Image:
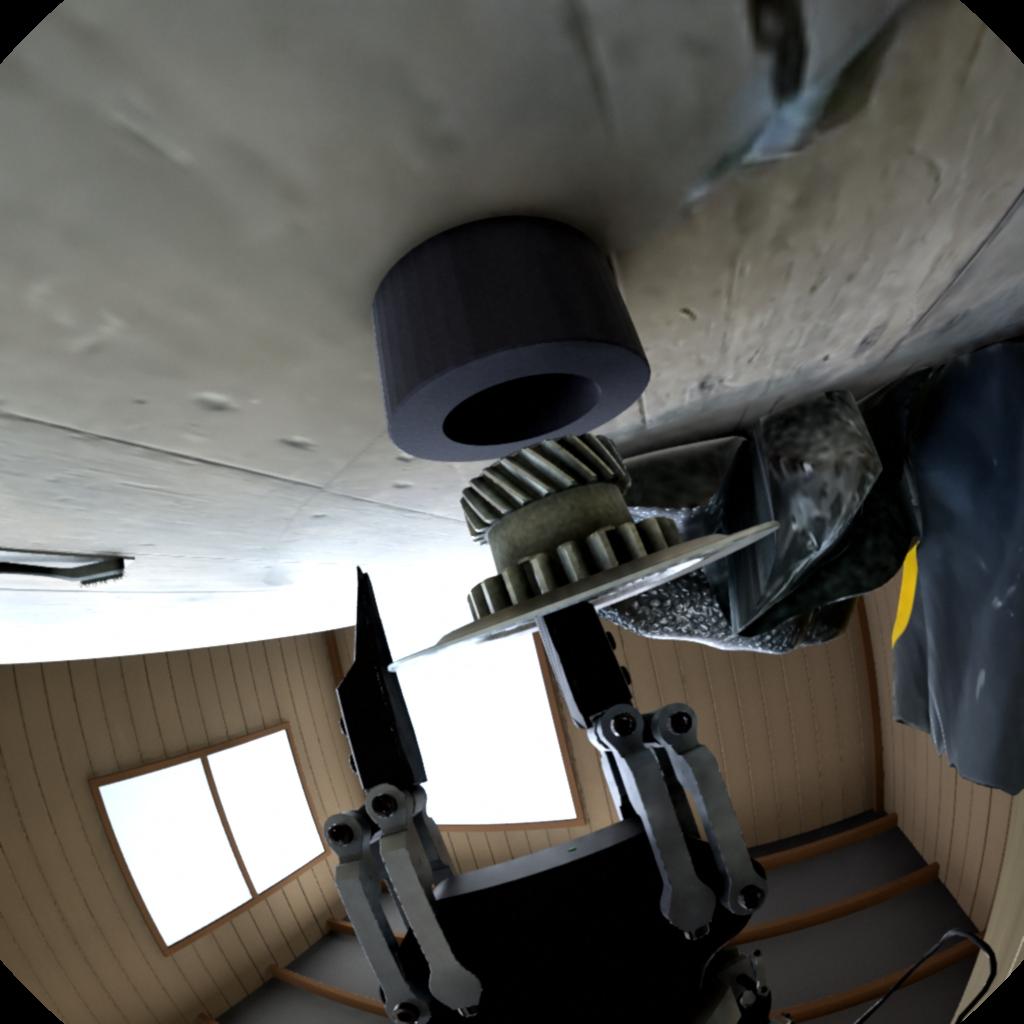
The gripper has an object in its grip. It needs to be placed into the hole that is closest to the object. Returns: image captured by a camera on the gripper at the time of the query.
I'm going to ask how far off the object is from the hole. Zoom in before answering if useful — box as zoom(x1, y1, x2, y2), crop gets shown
zoom(320, 280, 690, 650)
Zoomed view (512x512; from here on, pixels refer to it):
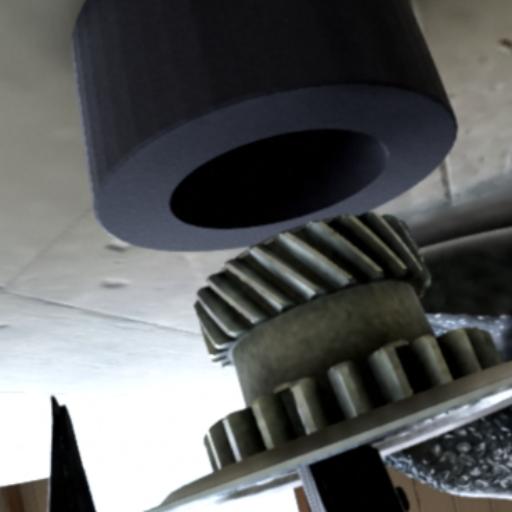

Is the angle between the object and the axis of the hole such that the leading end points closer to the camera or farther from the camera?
Farther

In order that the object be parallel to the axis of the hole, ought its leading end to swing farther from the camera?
No

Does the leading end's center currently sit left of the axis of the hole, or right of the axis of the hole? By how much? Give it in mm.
Left, 0.1 mm

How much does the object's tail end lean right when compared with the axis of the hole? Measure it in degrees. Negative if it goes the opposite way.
6
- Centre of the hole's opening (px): (280, 185)
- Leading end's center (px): (300, 264)
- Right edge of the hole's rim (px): (388, 158)
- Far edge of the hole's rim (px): (289, 220)
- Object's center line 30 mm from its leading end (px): (350, 399)
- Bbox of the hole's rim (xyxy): [169, 129, 388, 229]
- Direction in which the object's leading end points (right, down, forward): [-0.32, -0.91, 0.27]
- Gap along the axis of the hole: 18.2 mm
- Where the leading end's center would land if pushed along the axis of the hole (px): (279, 185)
